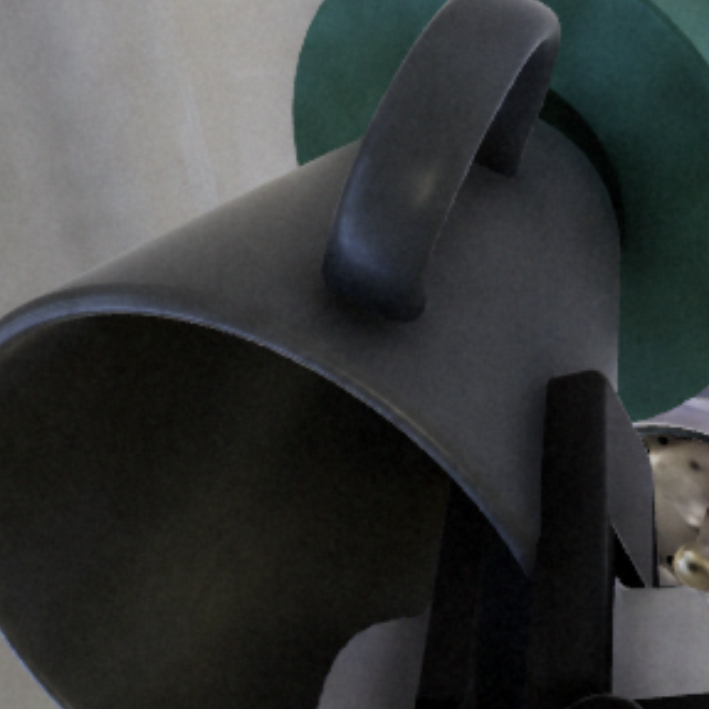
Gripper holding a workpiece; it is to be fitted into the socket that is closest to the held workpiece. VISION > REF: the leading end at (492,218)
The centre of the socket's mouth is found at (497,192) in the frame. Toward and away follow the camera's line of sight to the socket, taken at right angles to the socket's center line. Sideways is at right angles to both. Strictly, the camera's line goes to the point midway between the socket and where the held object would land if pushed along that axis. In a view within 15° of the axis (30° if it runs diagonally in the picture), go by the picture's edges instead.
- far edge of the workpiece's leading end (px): (418,286)
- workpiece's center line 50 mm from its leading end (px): (395,363)
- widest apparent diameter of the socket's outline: 277 px
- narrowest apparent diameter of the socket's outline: 209 px
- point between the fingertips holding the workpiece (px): (557,422)
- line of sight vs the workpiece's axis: 36°
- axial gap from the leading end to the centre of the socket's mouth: 7.5 mm
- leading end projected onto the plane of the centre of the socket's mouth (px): (509,203)
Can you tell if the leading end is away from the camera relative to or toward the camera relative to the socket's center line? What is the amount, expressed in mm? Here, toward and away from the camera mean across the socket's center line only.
toward, 0.6 mm
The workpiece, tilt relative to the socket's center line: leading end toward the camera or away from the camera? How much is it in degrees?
away, 7°
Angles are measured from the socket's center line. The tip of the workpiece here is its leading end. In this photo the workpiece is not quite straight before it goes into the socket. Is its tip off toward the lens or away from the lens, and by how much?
Away from the lens, 7°
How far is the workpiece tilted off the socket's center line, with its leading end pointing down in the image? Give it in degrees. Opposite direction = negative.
-8
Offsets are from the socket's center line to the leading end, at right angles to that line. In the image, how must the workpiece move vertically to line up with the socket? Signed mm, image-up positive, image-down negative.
+3.6 mm
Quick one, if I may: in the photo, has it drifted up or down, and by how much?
Down, 3.6 mm
